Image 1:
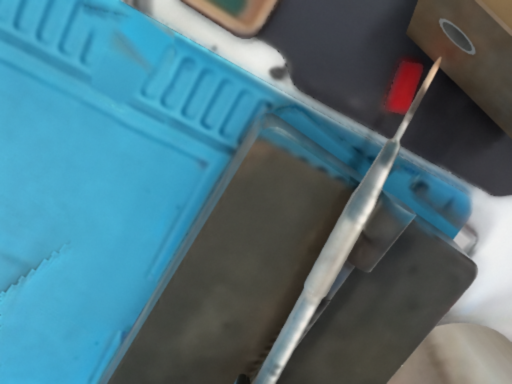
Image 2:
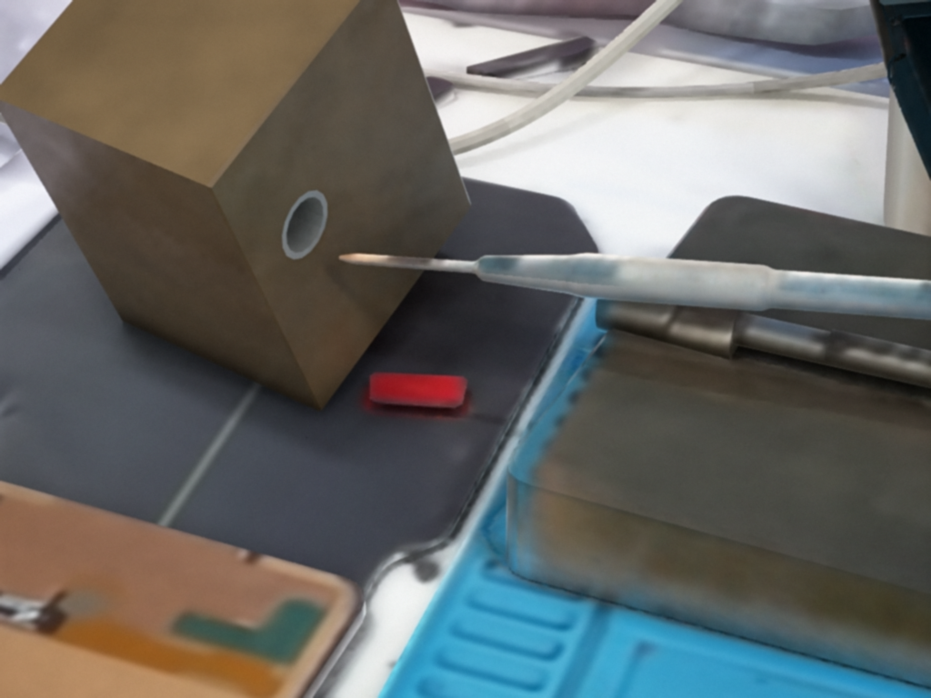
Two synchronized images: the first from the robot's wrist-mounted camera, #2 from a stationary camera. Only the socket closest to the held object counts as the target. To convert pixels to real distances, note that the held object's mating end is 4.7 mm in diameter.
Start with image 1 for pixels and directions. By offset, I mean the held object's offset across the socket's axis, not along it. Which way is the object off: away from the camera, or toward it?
away
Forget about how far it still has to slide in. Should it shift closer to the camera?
Yes
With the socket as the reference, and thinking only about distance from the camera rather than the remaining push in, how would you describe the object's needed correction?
Closer to the camera
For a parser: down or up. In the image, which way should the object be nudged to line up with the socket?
up
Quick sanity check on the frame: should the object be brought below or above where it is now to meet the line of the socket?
Above
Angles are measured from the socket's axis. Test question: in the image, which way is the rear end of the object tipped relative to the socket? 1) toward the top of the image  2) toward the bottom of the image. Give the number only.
2
